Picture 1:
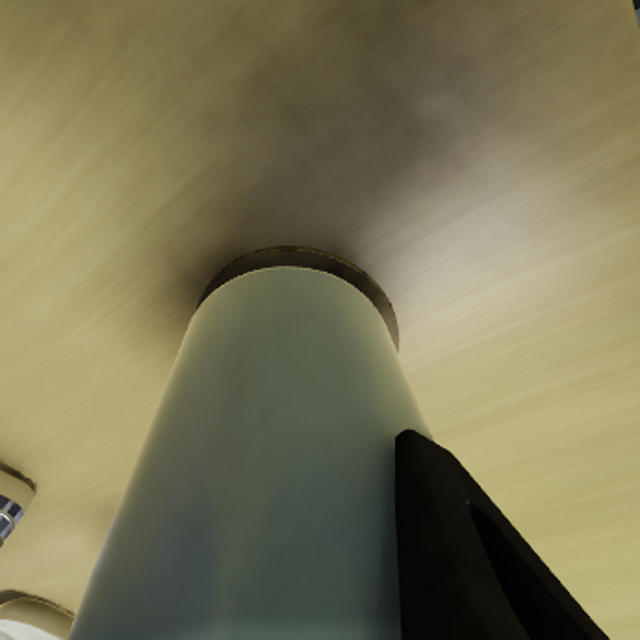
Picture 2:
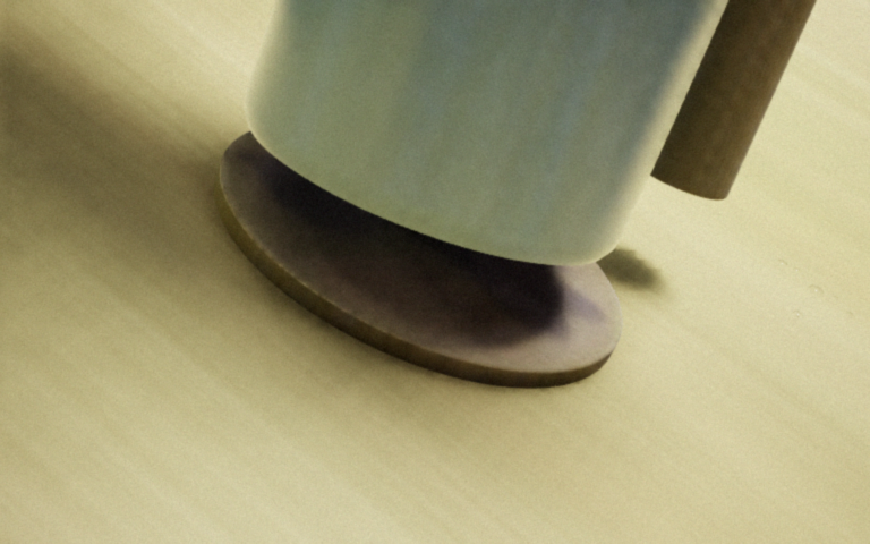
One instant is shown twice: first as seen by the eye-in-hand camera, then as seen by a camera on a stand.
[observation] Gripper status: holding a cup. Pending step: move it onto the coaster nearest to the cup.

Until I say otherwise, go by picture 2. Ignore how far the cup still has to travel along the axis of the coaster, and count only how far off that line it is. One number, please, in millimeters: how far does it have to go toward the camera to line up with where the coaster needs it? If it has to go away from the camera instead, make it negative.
-2.9 mm

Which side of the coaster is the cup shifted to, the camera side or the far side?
The camera side, 2.9 mm.

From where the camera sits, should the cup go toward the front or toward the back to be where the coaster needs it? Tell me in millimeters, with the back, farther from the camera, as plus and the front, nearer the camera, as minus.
+2.9 mm

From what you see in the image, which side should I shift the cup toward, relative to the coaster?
The right

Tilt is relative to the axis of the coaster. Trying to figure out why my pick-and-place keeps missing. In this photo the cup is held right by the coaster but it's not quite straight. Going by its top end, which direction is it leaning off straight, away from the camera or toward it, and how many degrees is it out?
Away from the camera, 8°

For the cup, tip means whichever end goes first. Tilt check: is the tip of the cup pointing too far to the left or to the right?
right

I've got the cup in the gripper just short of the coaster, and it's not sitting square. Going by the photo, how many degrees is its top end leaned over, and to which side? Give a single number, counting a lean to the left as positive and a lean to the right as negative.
4°

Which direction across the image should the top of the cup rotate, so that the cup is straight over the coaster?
Right
